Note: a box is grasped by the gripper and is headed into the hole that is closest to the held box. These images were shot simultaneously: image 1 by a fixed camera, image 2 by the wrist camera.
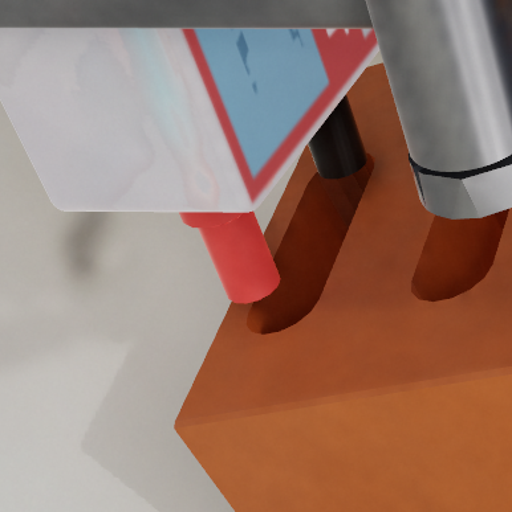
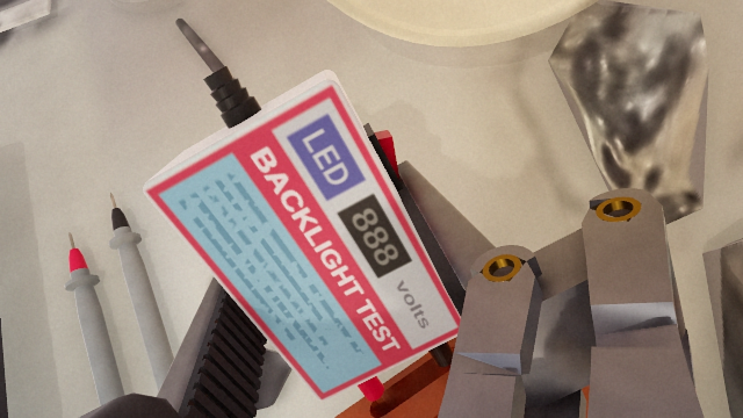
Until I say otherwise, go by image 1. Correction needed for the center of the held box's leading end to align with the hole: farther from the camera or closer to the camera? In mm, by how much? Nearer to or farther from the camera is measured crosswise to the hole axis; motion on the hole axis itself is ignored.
0.1 mm farther
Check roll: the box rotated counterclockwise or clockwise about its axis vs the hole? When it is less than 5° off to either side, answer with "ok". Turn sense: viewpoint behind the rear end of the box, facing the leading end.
Clockwise
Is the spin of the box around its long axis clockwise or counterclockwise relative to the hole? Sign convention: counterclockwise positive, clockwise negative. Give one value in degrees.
-9
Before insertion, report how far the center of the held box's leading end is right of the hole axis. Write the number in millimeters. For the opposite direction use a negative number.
-0.5
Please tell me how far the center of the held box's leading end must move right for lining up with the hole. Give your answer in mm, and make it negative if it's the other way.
0.5
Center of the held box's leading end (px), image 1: x=300, y=222
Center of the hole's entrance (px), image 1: x=313, y=237
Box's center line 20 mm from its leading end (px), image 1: x=255, y=105
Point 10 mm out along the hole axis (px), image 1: x=281, y=185
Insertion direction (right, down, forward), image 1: [0.44, 0.70, 0.56]
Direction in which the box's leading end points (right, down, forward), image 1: [0.30, 0.75, 0.59]
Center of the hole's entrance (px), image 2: x=415, y=381
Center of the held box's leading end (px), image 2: x=409, y=375
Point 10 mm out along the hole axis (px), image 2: x=401, y=362
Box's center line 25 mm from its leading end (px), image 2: x=379, y=330
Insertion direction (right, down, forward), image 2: [0.54, 0.80, 0.26]
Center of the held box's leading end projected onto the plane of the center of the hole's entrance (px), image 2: x=414, y=381
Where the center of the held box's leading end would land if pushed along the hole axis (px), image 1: x=310, y=240
